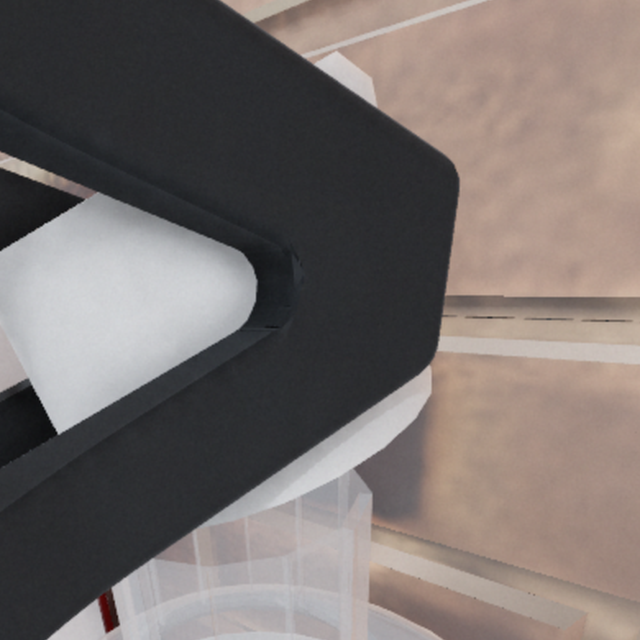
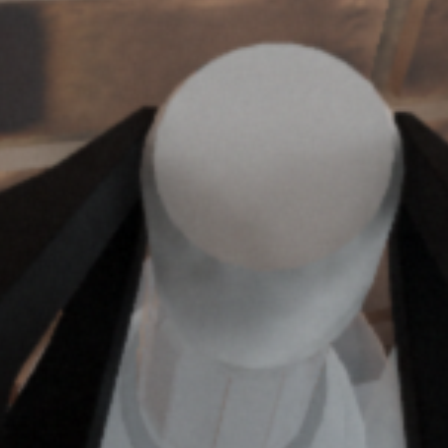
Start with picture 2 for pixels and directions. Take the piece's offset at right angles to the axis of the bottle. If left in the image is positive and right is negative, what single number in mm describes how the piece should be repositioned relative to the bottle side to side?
+1.5 mm
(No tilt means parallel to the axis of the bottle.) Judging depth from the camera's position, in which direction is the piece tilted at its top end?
Toward the camera's position
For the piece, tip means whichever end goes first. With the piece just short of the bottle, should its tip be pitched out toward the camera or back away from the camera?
Out toward the camera
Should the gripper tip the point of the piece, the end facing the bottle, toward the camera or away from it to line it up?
Toward the camera
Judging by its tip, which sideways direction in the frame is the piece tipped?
Right
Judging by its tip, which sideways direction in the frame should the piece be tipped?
Left
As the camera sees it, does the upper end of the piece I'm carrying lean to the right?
No
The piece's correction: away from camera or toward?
Toward the camera.
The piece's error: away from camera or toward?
Away from the camera.
